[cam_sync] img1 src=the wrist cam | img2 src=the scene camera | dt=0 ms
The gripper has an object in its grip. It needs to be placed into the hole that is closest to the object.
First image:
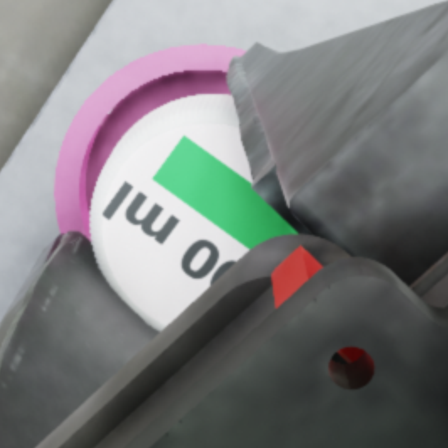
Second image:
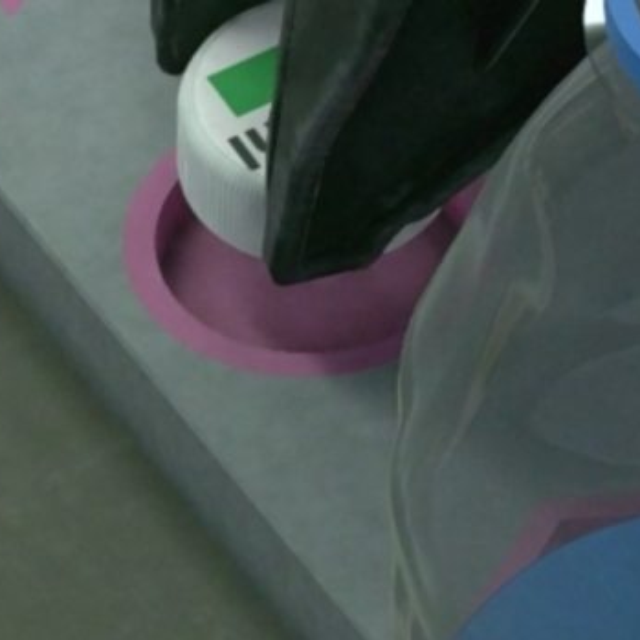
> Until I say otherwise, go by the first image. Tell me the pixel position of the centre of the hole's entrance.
[203, 194]

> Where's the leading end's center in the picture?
[215, 209]

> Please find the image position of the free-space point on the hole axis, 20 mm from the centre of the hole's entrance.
[197, 218]

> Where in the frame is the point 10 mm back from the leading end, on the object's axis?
[210, 226]

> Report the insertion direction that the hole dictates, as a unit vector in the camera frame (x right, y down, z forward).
[0.12, -0.04, 0.99]

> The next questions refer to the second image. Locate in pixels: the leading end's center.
[316, 159]

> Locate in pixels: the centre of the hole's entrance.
[311, 234]

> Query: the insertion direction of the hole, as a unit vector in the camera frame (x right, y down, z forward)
[0.09, 0.63, 0.77]

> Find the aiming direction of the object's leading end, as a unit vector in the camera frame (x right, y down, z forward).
[0.06, 0.59, 0.81]

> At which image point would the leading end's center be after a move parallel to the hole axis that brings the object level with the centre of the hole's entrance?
[320, 223]

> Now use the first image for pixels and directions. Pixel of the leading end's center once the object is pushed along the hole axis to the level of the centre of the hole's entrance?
[217, 196]

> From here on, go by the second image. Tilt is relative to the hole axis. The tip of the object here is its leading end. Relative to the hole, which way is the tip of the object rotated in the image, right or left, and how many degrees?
Left, 2 degrees

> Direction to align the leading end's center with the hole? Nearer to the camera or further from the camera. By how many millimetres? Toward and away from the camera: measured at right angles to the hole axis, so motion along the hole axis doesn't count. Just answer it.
Nearer, 2 mm

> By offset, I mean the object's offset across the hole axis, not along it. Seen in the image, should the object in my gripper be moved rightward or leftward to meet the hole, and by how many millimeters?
Leftward, 1 mm

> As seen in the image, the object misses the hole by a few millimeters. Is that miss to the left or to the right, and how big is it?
To the right, 1 mm

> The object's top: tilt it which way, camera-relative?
Away from the camera.

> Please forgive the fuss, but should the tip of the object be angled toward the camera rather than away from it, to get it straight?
Yes
